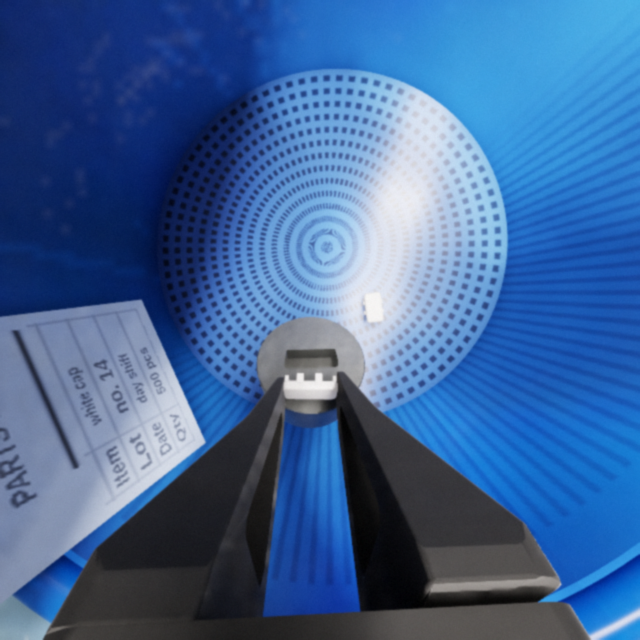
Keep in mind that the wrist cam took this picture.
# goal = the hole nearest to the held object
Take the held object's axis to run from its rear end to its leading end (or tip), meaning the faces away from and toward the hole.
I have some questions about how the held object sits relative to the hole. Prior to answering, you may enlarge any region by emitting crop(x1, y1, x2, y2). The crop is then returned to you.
crop(220, 290, 400, 470)
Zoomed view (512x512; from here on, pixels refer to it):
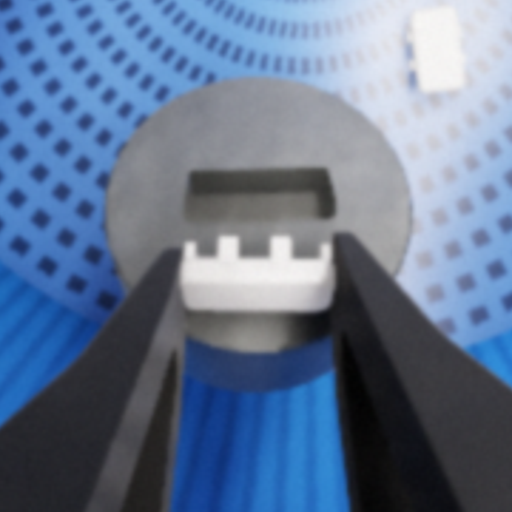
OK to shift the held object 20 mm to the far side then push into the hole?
No. Roll the held object 3° counterclockwise, as seen from its rear end. Then make that move, and guide it straight in.
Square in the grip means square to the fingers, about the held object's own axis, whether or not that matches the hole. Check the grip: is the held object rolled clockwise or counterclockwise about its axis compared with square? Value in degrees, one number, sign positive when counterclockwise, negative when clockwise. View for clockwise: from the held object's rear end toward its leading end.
-1
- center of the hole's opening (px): (259, 194)
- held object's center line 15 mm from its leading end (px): (257, 258)
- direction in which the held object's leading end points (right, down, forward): [-0.03, 0.60, 0.80]
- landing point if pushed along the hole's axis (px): (257, 296)
